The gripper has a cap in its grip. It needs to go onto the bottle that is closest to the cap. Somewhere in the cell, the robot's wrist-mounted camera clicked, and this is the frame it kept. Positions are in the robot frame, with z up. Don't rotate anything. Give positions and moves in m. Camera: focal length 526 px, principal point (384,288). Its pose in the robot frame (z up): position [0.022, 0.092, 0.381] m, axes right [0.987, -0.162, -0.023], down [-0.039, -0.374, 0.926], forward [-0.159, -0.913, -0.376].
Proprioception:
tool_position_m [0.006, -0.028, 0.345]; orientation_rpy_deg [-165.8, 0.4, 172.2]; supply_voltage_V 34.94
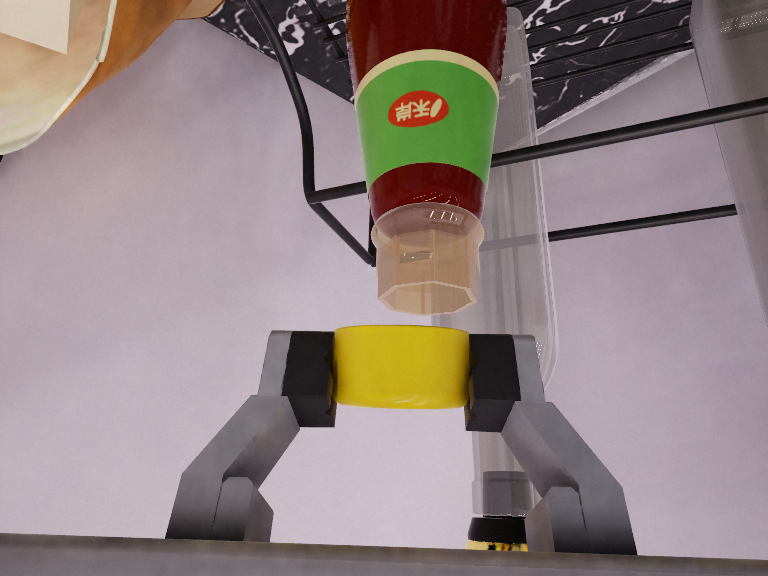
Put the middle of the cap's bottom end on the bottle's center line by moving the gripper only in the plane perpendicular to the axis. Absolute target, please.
[0.011, -0.039, 0.345]
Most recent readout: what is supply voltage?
34.94 V
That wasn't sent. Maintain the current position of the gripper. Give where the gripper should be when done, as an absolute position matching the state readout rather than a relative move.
[0.006, -0.028, 0.345]
